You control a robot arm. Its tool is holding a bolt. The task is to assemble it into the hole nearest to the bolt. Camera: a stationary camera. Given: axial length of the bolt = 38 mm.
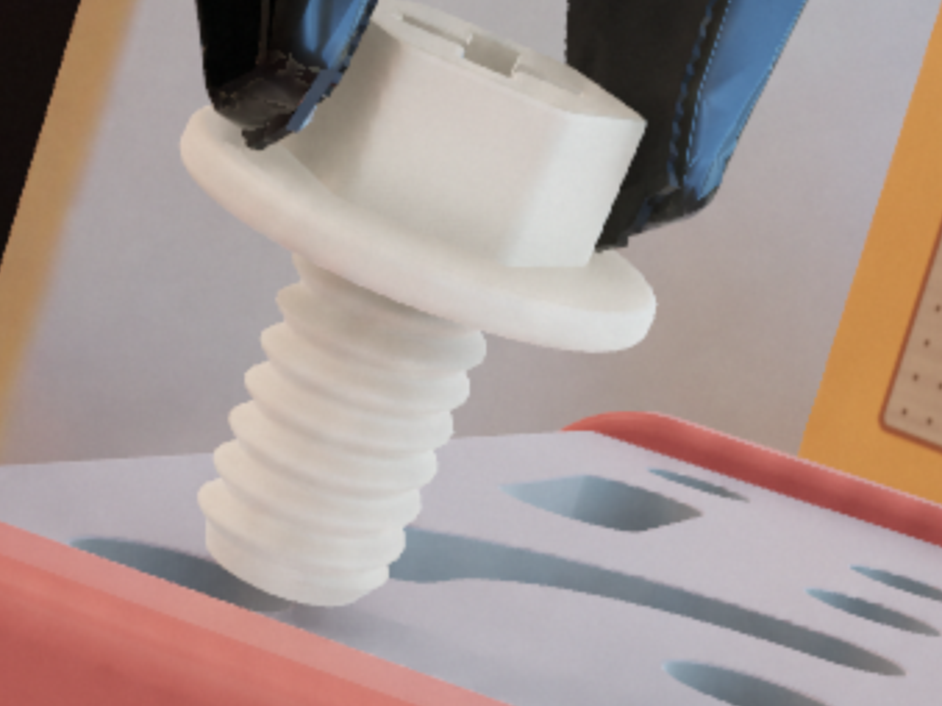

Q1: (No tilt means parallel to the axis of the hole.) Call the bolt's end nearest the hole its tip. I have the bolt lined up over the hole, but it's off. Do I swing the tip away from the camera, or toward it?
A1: Toward the camera.
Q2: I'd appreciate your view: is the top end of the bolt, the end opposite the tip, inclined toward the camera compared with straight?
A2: Yes
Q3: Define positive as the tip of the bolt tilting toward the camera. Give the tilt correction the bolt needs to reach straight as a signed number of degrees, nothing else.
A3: 11
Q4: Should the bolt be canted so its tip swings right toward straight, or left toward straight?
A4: Right
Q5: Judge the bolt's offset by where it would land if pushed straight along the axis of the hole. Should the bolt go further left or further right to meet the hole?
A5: left
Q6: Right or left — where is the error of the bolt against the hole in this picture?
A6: Right
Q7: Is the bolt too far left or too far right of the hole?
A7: right
